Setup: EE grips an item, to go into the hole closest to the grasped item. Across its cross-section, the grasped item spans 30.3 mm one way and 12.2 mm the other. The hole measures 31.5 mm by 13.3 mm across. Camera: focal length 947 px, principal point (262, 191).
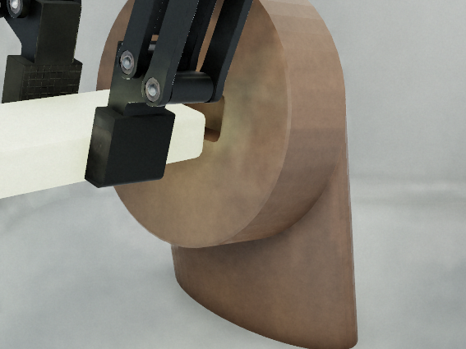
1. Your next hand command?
Swing the item's rear end 7° toward the top of the picture and 4° to the near side, pivoting on its leading end. Turn it 5° counterclockwise, as seen from its rear end. Shift the item 3.2 mm toward the top of the picture and 0.5 mm to the far side. Then push it straight in.
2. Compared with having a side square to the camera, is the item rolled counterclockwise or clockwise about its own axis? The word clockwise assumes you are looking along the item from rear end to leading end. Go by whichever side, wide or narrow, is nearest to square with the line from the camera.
clockwise
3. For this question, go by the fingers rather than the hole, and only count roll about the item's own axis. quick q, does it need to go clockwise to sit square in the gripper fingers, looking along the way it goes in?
yes
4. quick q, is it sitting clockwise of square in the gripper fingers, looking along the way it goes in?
no
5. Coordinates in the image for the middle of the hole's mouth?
(182, 107)
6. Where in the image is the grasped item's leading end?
(173, 119)
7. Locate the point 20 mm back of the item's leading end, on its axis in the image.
(113, 129)
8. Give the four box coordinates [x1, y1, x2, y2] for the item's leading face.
[140, 84, 210, 156]
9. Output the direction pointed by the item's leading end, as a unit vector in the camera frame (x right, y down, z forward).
[0.71, -0.18, 0.68]
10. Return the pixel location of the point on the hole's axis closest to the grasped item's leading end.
(172, 107)
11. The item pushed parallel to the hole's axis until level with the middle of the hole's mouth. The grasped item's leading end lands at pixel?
(183, 119)
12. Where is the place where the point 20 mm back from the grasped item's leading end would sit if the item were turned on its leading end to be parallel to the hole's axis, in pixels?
(115, 119)
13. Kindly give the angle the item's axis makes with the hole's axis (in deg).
8°
